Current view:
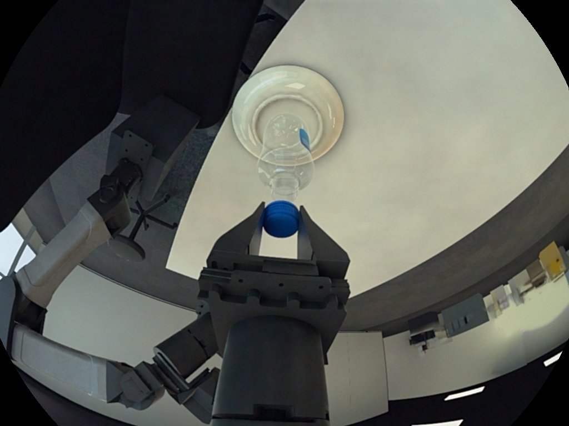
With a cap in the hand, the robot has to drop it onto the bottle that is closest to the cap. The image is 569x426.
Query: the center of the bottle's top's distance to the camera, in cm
20.7 cm
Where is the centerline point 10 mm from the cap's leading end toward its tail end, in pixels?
(281, 221)
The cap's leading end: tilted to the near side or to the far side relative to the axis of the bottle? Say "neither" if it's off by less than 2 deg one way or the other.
far side
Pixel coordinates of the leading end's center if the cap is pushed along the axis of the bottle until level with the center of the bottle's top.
(282, 196)
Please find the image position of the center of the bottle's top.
(284, 195)
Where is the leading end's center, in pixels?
(281, 213)
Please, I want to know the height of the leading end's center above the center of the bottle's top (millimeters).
23.0
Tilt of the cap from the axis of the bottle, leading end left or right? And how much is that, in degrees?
0 deg
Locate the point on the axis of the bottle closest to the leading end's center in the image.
(284, 212)
